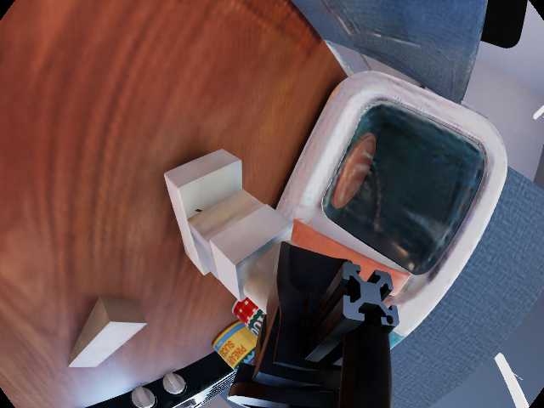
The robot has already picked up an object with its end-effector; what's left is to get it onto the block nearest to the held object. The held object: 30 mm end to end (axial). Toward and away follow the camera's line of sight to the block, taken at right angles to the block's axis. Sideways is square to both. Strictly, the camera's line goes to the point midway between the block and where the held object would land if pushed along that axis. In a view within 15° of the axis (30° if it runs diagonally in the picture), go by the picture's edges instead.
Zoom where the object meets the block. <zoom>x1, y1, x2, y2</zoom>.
<zoom>190, 170, 350, 330</zoom>
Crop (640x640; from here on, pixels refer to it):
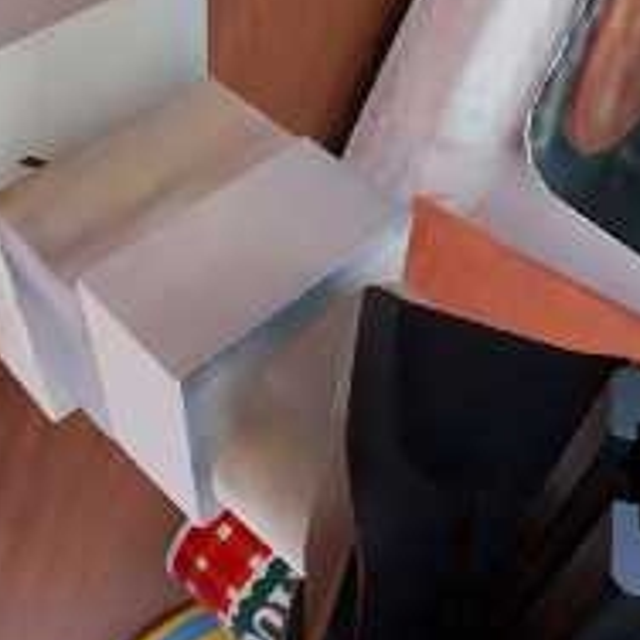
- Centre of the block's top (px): (302, 384)
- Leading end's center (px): (316, 396)
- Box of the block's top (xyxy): [180, 209, 417, 533]
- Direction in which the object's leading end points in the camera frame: [-0.72, -0.49, 0.49]
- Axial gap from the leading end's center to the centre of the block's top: 1.1 mm
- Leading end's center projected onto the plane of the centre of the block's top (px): (308, 389)
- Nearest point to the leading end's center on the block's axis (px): (310, 390)
